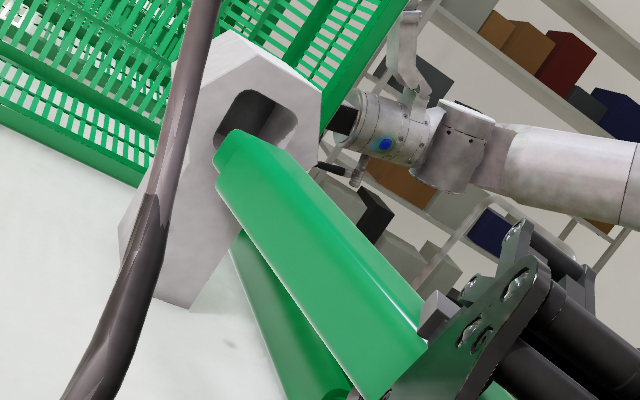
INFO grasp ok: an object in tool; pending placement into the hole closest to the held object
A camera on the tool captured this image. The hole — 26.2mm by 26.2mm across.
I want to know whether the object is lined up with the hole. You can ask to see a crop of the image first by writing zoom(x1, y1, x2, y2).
zoom(70, 0, 360, 290)
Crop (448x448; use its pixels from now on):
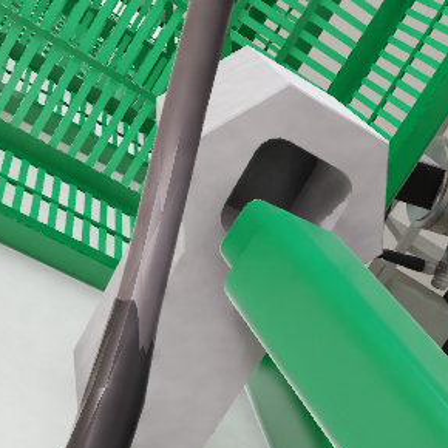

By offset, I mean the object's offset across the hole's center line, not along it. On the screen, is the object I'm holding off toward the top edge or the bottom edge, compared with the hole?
bottom

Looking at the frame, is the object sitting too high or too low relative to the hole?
Too low

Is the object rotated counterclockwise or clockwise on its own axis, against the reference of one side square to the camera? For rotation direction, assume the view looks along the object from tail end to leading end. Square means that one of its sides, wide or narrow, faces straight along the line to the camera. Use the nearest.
Counterclockwise

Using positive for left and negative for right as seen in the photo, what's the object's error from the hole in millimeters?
+8.2 mm

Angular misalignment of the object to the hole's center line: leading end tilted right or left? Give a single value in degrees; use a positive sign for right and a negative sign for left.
-12

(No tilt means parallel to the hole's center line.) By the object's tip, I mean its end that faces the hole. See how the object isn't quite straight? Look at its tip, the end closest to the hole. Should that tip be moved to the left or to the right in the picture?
Right

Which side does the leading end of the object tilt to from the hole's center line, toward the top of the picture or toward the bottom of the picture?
Up

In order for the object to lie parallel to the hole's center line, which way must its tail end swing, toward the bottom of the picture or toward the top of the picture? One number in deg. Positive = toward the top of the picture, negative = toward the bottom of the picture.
+13

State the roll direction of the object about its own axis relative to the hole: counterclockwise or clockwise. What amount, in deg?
Clockwise, 1 deg

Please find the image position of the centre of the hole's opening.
[287, 203]

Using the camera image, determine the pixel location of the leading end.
[258, 234]

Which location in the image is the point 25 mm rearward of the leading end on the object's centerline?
[306, 293]

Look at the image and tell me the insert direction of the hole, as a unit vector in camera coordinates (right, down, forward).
[-0.30, -0.39, 0.87]

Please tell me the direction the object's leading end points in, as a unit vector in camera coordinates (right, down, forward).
[-0.49, -0.55, 0.68]

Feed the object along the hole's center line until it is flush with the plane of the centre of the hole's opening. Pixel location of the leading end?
[254, 226]
